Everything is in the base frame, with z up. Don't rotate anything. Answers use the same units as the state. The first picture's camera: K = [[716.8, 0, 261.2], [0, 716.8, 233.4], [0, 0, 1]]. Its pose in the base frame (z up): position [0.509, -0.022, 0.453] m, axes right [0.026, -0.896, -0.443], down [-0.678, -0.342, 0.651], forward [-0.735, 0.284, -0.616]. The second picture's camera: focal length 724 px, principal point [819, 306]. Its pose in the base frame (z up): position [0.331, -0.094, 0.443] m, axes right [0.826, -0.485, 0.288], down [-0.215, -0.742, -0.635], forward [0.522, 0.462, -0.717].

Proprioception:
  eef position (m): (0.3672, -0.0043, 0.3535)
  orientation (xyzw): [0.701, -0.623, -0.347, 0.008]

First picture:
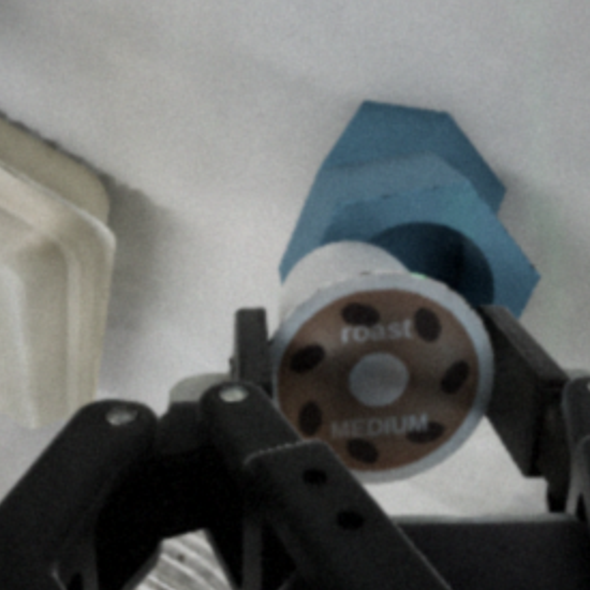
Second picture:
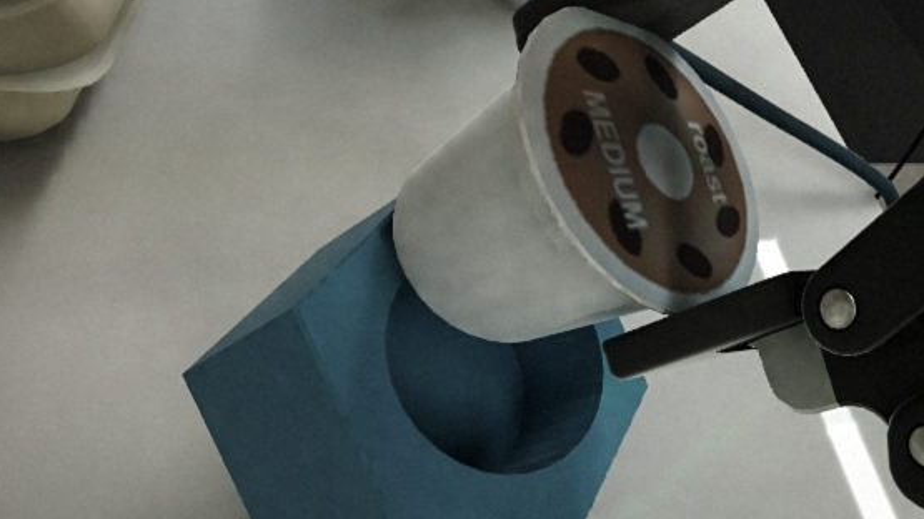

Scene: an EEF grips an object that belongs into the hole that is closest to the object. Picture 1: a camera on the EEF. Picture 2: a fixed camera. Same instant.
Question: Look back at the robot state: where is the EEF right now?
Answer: (0.3672, -0.0043, 0.3535)
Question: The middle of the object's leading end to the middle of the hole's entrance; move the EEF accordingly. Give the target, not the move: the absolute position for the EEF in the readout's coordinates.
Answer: (0.3661, -0.0207, 0.3421)
